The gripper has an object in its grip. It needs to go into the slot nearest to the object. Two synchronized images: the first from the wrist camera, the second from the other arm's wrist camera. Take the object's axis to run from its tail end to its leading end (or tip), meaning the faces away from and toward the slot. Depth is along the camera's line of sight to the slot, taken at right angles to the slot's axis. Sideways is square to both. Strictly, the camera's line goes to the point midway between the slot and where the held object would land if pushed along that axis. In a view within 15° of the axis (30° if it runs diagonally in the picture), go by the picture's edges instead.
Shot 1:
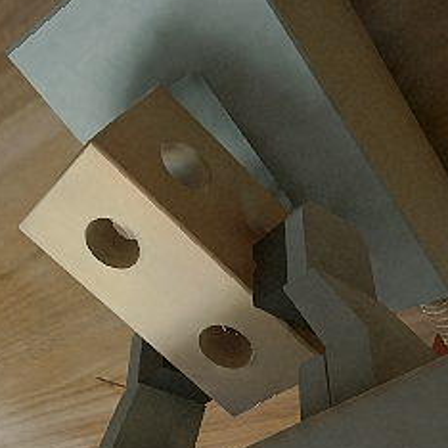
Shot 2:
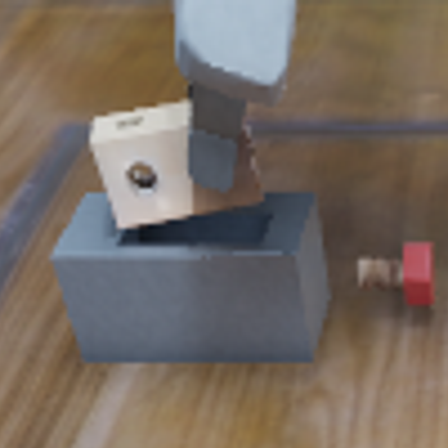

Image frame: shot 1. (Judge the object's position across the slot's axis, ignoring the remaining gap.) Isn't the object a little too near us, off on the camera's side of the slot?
Yes
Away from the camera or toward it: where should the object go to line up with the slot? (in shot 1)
Away from it
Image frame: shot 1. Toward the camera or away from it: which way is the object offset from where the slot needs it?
Toward
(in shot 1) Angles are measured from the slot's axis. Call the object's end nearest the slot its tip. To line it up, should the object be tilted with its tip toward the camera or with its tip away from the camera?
Tilt it 4° with its tip toward the camera.
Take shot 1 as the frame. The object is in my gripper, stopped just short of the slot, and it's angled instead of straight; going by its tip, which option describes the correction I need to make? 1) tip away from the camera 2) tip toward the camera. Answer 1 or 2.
2
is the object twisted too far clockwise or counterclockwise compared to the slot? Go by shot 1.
counterclockwise
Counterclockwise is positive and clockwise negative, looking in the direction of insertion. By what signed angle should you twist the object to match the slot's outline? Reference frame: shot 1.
-13°
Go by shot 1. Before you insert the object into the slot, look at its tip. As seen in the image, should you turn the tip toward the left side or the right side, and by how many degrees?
The left side, 3 degrees
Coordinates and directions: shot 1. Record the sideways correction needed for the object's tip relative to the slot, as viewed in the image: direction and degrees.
Left, 3°
